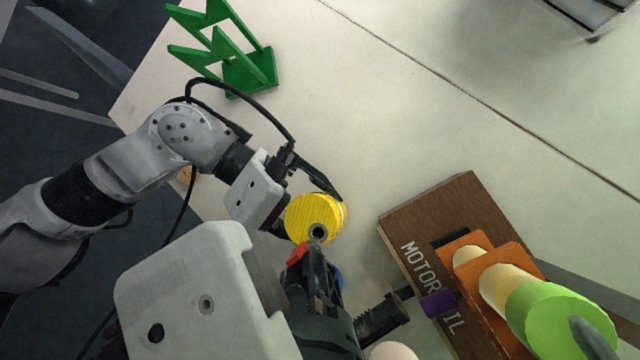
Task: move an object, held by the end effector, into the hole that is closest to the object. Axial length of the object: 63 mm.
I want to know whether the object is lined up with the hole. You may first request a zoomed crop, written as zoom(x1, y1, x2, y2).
zoom(270, 200, 370, 300)
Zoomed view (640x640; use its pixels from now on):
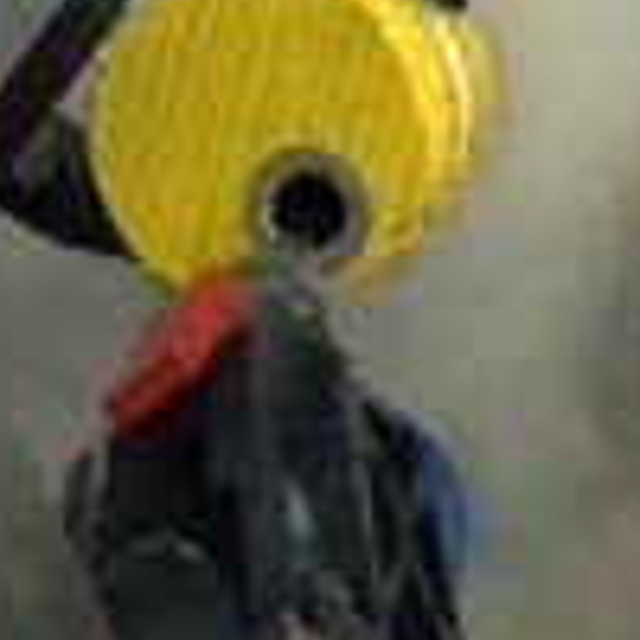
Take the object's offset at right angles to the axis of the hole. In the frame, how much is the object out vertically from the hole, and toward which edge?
7.5 mm, toward the bottom edge
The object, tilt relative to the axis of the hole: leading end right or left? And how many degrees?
Can't tell exactly from this view: probably between 25.0 deg left and 24.0 deg right. A closer look or another angle would help.
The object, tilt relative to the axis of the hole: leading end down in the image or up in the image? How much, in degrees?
Unclear from this view: probably between 27.0 deg up and 20.0 deg down. A closer look or another angle would help.
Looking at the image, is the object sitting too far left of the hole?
Yes
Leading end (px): (285, 261)
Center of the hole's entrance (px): (306, 213)
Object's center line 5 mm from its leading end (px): (281, 273)
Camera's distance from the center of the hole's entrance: 24.0 cm
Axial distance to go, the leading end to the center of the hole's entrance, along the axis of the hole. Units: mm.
Unclear from this far: roughly 0 to 13 mm. A closer look would settle it.
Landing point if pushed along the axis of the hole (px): (291, 257)
